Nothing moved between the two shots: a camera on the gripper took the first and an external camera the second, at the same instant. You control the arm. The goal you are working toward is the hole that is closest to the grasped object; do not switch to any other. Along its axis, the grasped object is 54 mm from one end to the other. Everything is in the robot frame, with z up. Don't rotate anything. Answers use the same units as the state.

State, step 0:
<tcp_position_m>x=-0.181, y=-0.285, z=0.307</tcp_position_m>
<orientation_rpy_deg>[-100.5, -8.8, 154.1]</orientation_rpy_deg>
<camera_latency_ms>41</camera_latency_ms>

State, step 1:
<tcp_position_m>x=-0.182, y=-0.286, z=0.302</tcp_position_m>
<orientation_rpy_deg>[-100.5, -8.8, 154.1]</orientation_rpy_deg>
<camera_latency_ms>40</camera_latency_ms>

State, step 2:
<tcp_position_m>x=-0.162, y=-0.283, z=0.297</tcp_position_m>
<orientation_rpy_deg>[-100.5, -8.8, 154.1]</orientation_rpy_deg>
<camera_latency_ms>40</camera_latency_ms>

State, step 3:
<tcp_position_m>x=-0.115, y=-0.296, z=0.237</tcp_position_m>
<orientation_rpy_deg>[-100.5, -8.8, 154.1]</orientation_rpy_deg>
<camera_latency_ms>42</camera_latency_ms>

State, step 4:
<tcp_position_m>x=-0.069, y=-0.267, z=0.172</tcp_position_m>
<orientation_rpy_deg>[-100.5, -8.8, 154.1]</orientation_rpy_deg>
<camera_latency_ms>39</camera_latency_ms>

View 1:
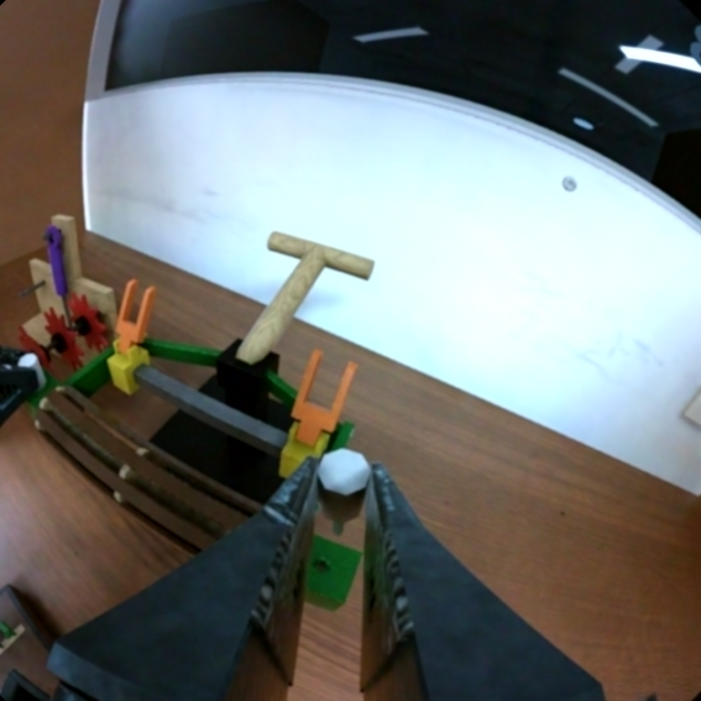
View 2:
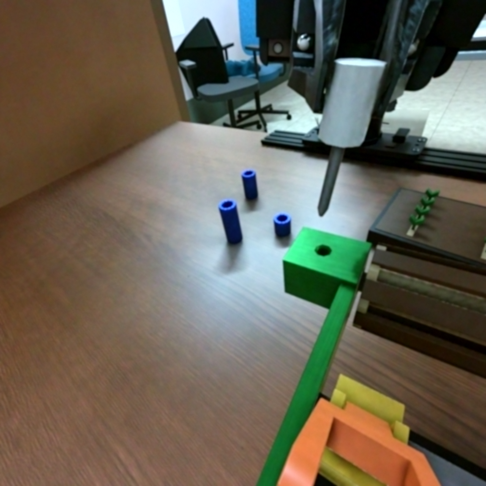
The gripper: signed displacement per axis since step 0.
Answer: x=0.112, y=0.018, z=-0.135
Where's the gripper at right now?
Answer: x=-0.069, y=-0.267, z=0.172
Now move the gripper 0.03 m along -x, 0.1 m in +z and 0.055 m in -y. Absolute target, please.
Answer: x=-0.099, y=-0.322, z=0.272
